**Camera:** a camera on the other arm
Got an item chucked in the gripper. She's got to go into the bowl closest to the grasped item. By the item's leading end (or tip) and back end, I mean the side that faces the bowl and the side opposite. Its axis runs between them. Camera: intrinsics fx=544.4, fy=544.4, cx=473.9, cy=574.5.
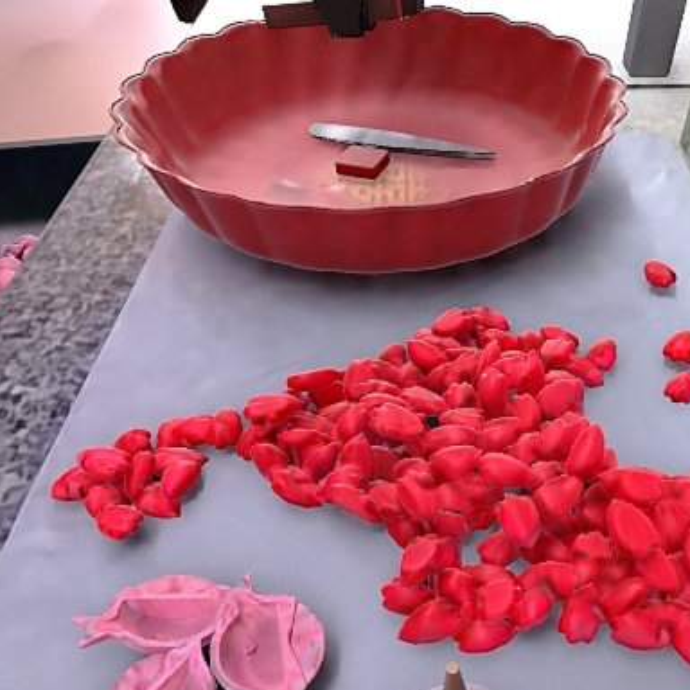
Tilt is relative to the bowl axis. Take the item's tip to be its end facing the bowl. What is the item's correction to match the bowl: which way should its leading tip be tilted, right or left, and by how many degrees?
Left, 4 degrees

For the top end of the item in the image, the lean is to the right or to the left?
left

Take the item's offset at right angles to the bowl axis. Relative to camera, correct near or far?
Near

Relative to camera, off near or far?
Far

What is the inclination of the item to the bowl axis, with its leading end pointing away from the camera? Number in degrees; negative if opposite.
-8

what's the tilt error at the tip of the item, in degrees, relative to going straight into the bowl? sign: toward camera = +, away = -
+8°

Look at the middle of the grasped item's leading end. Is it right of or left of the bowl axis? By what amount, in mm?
10.5 mm left
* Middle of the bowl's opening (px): (375, 84)
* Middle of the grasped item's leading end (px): (346, 21)
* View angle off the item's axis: 84°
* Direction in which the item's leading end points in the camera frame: [0.08, 0.61, 0.78]
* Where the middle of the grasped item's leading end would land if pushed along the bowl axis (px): (354, 79)
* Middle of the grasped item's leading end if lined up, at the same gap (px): (369, 26)
